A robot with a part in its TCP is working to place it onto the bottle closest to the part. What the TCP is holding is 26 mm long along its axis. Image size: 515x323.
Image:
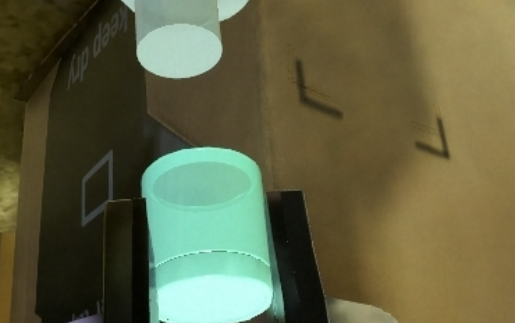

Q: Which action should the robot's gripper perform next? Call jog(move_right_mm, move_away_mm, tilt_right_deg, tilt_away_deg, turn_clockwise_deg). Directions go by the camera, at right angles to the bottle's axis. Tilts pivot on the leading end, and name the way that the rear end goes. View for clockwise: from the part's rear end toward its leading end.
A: jog(-2.3, -0.4, 0, 0, 0)
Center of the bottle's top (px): [179, 52]
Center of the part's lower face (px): [201, 178]
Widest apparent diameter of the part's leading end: 119 px
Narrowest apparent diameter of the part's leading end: 61 px
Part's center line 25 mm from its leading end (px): [210, 301]
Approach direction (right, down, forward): [-0.09, -0.86, 0.51]
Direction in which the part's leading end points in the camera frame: [-0.09, -0.85, 0.51]
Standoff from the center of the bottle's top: 30.4 mm
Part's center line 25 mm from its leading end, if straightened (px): [211, 301]
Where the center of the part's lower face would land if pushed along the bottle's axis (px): [191, 52]
